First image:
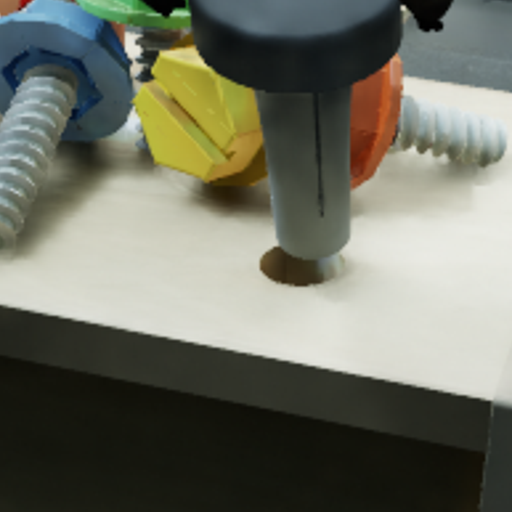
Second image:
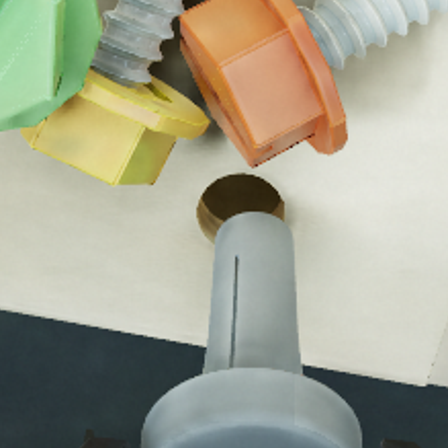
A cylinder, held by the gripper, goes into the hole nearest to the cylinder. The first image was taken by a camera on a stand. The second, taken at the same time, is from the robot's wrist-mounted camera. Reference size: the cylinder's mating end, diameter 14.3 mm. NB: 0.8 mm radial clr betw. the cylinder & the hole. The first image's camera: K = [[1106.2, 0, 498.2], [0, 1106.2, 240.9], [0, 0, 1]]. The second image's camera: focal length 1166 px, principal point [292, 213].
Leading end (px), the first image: [313, 233]
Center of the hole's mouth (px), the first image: [302, 262]
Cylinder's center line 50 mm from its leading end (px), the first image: [297, 5]
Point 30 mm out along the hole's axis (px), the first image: [299, 120]
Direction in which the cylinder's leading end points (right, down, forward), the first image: [-0.07, 0.71, 0.71]
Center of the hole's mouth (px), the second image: [241, 213]
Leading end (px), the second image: [254, 240]
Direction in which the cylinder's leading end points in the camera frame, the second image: [-0.02, -0.64, 0.77]
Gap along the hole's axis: 7.7 mm
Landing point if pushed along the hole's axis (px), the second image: [254, 221]
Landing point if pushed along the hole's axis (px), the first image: [314, 268]

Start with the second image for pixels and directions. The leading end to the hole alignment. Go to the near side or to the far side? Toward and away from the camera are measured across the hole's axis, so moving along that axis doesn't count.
Near side

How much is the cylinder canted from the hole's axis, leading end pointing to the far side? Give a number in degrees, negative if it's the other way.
-14

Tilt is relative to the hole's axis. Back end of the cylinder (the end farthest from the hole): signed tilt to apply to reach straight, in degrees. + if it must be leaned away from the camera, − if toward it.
-14°

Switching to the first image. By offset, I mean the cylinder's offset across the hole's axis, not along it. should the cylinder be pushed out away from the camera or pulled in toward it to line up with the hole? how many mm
pushed out away from the camera, 1.9 mm

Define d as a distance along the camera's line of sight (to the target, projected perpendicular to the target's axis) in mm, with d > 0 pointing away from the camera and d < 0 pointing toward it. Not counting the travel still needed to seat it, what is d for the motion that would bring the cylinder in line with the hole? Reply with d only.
1.9

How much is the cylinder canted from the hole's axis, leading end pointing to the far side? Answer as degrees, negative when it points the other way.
14
